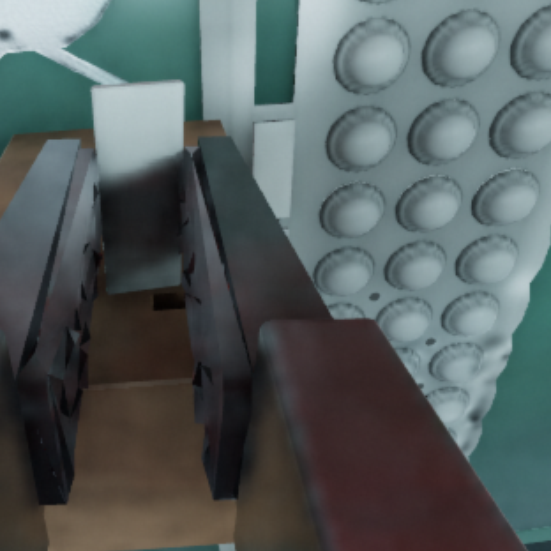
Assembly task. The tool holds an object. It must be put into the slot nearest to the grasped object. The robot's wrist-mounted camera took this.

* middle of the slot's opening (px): [196, 299]
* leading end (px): [143, 287]
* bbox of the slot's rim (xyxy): [150, 287, 244, 311]
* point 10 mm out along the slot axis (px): [194, 243]
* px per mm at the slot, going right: 6.8

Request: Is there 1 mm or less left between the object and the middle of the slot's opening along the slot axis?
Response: yes
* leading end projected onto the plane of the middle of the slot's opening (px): [144, 289]
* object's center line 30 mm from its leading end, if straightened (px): [125, 98]
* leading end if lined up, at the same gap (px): [196, 297]

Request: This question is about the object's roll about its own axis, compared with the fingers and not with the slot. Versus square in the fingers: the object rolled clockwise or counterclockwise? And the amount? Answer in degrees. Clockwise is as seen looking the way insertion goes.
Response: counterclockwise, 10°

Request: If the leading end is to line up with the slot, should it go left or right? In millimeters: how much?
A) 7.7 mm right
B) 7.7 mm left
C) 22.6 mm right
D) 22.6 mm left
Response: A

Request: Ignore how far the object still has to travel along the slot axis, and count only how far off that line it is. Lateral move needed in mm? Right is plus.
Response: 7.7 mm

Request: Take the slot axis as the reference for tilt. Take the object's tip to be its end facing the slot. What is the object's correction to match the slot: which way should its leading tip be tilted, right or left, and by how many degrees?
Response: Right, 3 degrees

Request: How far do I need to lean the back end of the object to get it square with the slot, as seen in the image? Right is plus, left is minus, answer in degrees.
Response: -3°

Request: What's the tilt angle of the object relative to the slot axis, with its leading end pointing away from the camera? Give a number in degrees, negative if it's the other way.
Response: 1

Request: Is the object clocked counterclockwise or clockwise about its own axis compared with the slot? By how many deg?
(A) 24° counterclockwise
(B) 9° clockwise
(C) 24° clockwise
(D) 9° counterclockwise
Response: D

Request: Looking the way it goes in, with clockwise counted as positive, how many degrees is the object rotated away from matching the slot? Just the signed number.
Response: -9

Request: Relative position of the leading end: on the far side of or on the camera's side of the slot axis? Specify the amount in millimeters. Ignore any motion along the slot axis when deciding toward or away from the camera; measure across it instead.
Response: far side, 3.1 mm

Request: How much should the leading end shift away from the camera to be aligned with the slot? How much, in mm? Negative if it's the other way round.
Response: -3.1
